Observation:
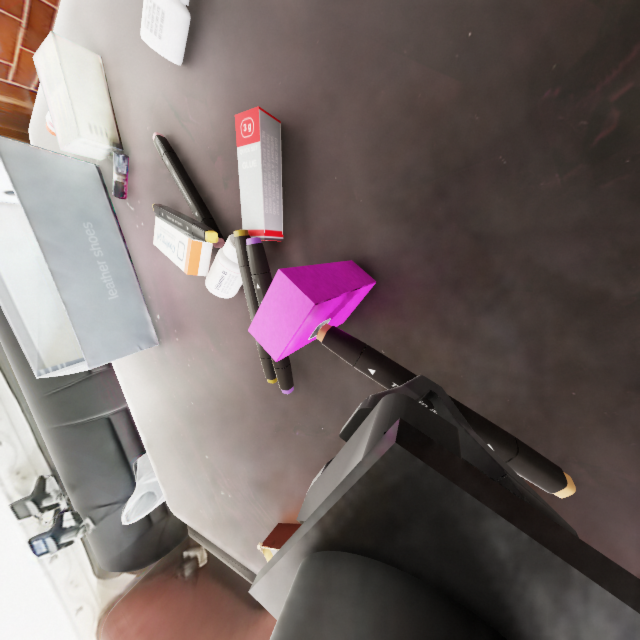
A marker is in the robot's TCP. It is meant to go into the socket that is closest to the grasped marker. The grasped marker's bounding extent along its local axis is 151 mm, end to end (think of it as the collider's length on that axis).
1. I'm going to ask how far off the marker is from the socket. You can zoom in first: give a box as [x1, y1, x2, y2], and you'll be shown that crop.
[290, 290, 390, 390]
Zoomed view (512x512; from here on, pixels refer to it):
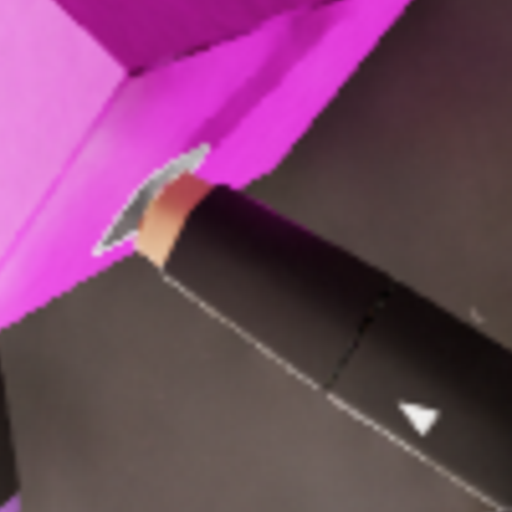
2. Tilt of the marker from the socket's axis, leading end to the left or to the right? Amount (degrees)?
Left, 12°
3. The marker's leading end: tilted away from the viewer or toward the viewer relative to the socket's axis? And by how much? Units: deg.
0°
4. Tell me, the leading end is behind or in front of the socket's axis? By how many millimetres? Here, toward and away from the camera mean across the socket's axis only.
Hard to tell from this view: probably between 7.0 mm in front and 7.0 mm behind. I'd look again from closer, or from another side.
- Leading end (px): (157, 205)
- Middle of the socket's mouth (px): (152, 199)
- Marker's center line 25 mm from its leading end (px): (324, 313)
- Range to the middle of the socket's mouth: 15.8 cm
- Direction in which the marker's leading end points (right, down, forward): [-0.82, -0.52, 0.23]
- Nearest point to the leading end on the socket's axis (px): (162, 208)
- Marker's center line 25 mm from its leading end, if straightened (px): (297, 346)
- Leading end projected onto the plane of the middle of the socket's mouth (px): (148, 196)
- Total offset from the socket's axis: 3.3 mm
